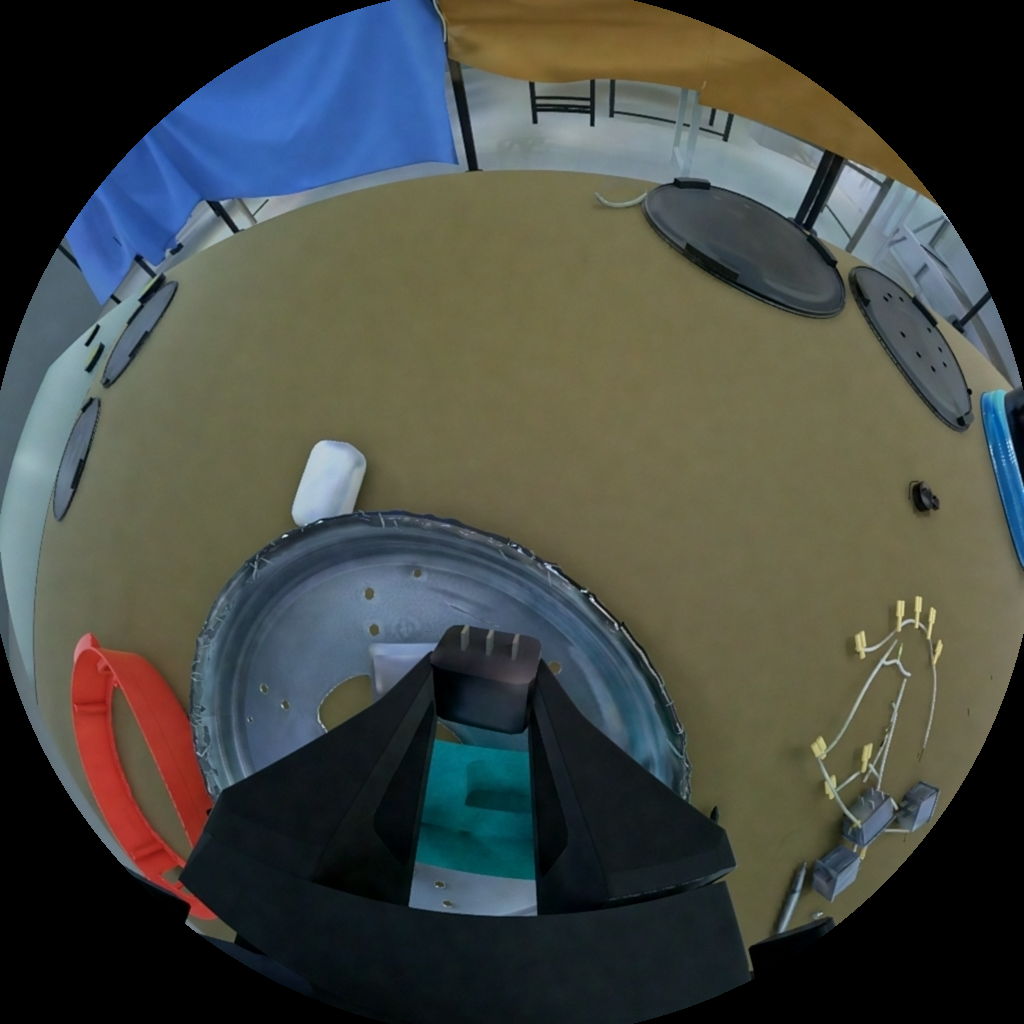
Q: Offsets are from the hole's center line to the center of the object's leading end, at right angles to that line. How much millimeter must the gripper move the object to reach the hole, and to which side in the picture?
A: 8.3 mm to the right

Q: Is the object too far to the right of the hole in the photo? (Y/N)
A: N

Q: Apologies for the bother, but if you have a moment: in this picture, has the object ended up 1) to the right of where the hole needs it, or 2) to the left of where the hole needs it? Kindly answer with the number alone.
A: 2

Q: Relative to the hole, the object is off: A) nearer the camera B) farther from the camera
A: B

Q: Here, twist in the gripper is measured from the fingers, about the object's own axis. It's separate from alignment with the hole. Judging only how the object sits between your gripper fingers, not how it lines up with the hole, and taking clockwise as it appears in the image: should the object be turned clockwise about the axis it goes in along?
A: No

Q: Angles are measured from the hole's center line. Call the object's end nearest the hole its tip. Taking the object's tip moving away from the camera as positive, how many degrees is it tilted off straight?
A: 13°

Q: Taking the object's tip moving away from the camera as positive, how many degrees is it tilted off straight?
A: 13°

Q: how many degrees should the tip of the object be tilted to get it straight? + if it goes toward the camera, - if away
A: +13°

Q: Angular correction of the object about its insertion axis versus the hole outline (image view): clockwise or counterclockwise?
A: counterclockwise

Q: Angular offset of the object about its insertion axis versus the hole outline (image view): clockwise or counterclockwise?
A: clockwise
